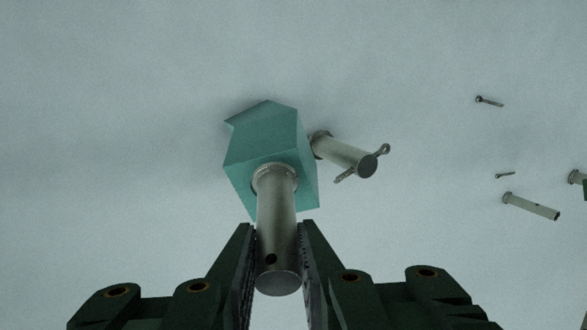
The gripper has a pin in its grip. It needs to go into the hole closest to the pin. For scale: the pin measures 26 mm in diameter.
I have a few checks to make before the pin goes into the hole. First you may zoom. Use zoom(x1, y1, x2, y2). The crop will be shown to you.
zoom(160, 60, 430, 330)
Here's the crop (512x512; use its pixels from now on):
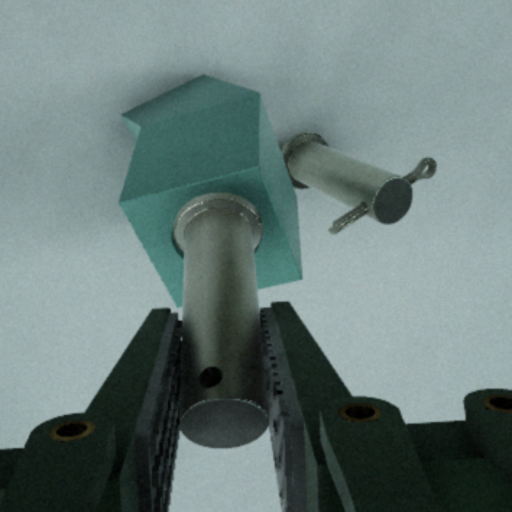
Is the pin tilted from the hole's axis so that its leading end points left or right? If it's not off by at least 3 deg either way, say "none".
left
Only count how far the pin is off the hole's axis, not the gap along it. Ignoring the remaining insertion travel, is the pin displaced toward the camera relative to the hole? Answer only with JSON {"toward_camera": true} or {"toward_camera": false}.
{"toward_camera": true}
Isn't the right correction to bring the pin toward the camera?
No
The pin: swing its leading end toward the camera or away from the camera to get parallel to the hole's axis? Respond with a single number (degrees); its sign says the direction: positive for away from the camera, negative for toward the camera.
1
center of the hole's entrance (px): [215, 238]
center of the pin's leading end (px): [218, 226]
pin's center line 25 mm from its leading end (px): [220, 288]
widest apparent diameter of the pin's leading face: 88 px
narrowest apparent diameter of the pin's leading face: 67 px
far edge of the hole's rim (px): [212, 270]
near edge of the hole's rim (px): [218, 202]
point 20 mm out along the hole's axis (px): [211, 282]
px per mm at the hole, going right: 3.2
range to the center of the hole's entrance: 20.8 cm
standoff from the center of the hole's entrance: 9 mm
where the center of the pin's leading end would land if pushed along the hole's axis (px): [220, 206]
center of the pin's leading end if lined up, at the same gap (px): [213, 258]
